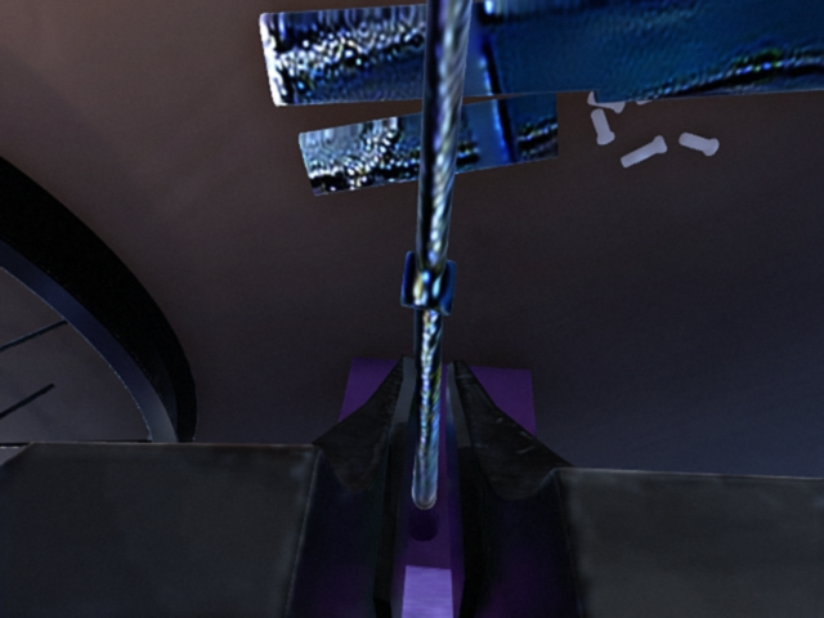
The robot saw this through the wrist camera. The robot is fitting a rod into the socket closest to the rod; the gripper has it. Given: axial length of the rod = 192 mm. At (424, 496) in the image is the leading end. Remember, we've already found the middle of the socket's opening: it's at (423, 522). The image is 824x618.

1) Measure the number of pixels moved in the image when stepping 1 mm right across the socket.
3.1
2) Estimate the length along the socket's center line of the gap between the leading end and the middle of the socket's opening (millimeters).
5 mm
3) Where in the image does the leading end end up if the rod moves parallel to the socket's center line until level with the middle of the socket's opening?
(424, 504)
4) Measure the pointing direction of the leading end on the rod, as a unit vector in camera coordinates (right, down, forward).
[-0.02, 0.73, 0.69]
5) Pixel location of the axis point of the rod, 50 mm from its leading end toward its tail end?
(431, 403)
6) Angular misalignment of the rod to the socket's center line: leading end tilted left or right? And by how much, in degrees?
0 degrees
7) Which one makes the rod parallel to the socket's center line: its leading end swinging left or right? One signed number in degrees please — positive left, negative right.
0
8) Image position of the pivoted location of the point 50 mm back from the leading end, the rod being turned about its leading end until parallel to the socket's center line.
(429, 403)
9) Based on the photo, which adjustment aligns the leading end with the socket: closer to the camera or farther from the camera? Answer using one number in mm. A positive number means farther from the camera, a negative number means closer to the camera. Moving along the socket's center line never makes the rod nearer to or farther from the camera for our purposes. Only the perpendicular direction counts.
-6
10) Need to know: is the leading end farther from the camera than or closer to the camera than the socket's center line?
Farther
